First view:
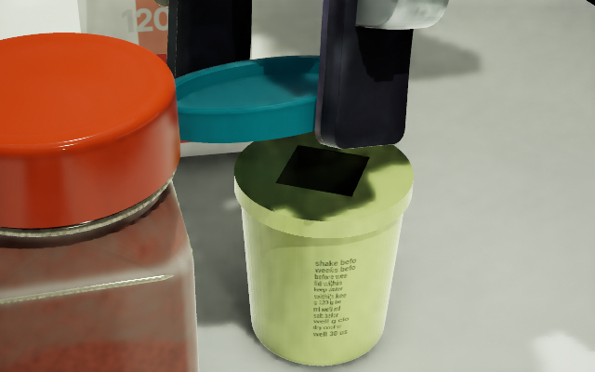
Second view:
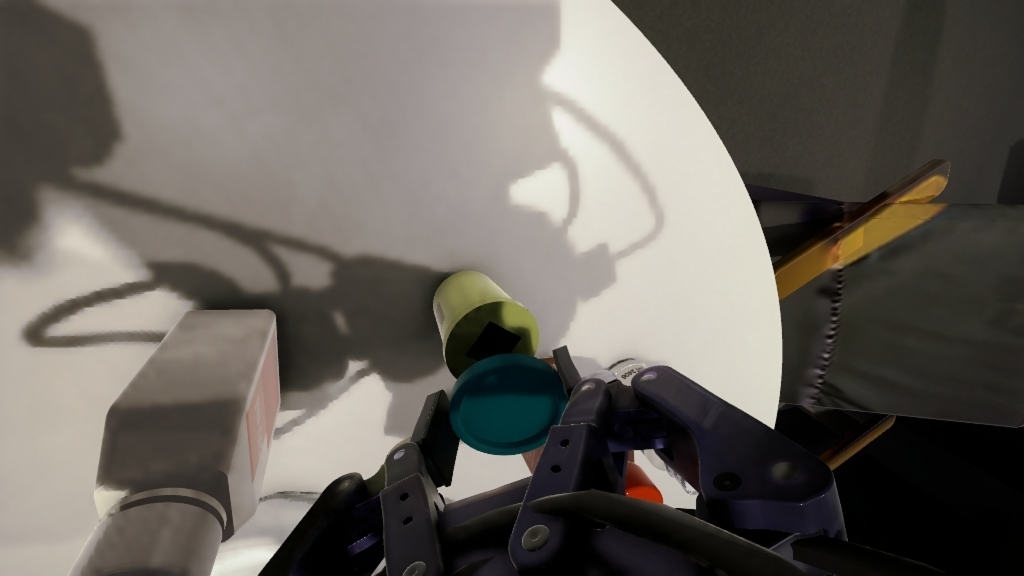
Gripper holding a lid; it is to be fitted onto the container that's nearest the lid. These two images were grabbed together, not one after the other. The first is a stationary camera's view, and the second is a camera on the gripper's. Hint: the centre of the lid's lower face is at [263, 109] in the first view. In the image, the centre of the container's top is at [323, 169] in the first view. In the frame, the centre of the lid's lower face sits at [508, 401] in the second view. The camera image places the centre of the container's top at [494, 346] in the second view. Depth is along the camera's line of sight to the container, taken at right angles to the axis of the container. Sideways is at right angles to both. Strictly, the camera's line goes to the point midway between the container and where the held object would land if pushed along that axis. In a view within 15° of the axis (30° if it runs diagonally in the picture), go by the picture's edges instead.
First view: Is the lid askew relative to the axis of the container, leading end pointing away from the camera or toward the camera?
toward
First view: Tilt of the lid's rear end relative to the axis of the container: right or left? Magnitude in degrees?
8 degrees left
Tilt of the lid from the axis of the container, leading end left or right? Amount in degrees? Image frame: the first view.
8 degrees right
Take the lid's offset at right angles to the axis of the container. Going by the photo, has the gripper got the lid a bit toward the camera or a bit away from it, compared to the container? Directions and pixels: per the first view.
A bit toward the camera, 5 mm.
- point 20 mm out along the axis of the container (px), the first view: [326, 100]
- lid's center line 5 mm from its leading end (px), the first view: [261, 89]
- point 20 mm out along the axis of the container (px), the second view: [509, 370]
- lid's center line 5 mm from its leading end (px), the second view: [509, 409]
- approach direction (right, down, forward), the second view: [-0.36, -0.38, 0.85]
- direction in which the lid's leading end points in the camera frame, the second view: [-0.10, -0.45, 0.89]
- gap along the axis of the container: 20 mm
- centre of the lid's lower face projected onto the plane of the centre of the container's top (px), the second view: [493, 375]
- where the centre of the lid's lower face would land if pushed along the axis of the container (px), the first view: [263, 180]
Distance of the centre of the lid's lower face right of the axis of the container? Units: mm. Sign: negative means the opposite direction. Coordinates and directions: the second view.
-7
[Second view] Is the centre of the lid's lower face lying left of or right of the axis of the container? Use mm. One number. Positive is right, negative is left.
-7
